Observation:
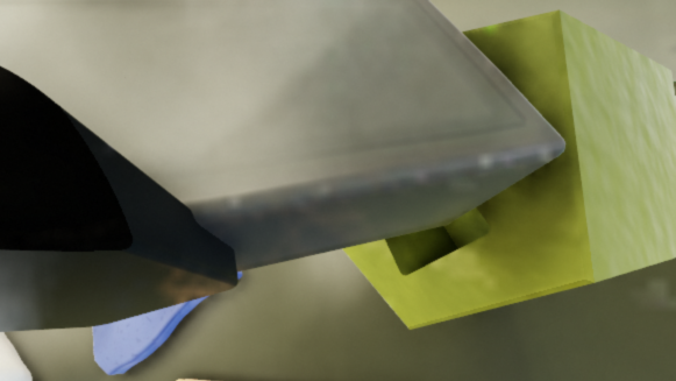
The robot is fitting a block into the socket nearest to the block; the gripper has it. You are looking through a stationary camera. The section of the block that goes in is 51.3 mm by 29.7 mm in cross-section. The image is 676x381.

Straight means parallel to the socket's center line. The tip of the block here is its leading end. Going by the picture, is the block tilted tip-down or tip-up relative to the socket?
tip-up

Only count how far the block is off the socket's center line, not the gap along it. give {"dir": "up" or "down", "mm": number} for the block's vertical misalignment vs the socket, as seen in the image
{"dir": "up", "mm": 20.7}

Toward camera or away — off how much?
14.2 mm toward the camera.

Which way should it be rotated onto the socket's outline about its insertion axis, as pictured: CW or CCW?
CCW

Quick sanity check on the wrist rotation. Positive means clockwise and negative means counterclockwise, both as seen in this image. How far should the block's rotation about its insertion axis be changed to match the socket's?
-6°

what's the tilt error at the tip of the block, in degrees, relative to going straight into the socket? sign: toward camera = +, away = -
+8°

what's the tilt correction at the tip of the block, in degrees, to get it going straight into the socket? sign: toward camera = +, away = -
-8°

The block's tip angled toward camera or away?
toward
